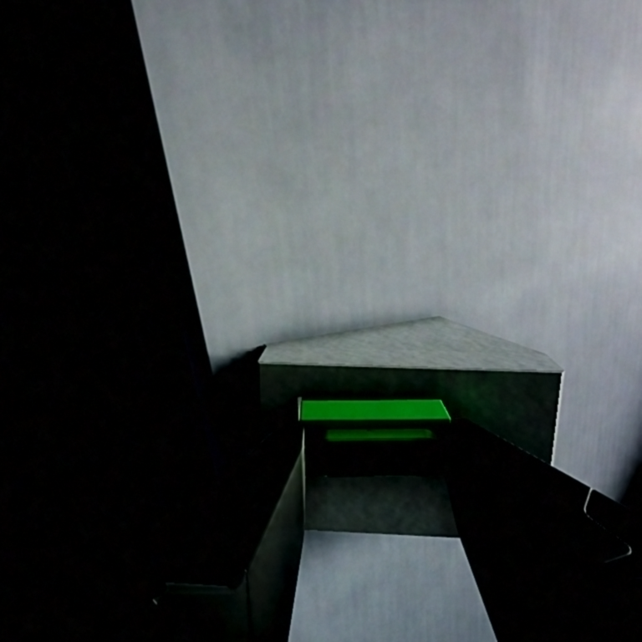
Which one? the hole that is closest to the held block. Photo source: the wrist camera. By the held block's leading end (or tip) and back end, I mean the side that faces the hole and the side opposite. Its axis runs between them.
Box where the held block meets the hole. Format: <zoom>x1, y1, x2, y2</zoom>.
<zoom>190, 250, 510, 570</zoom>
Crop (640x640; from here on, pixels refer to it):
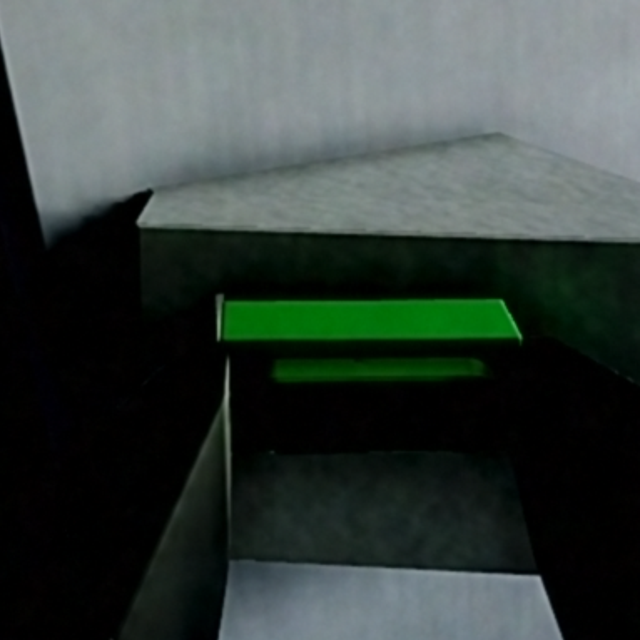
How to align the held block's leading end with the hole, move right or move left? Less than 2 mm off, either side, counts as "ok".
ok
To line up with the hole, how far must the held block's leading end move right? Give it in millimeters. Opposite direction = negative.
+0.2
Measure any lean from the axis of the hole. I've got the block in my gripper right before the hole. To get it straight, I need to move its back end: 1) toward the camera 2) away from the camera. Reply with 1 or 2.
1
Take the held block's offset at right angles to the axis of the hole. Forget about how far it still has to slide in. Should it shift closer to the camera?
No
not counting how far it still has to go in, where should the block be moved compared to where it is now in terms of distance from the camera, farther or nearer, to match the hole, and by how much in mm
farther, 5.4 mm
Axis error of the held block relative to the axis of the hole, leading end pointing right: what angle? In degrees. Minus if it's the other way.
-4
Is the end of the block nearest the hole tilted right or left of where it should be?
left
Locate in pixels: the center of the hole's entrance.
(365, 372)
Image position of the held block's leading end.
(363, 352)
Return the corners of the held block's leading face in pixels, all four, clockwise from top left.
(222, 299), (507, 297), (498, 404), (223, 406)
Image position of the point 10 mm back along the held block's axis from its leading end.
(373, 406)
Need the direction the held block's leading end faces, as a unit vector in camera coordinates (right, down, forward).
[-0.01, -0.33, 0.94]
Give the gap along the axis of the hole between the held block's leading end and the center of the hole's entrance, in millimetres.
6.7
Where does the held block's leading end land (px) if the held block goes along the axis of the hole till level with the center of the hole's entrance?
(362, 327)
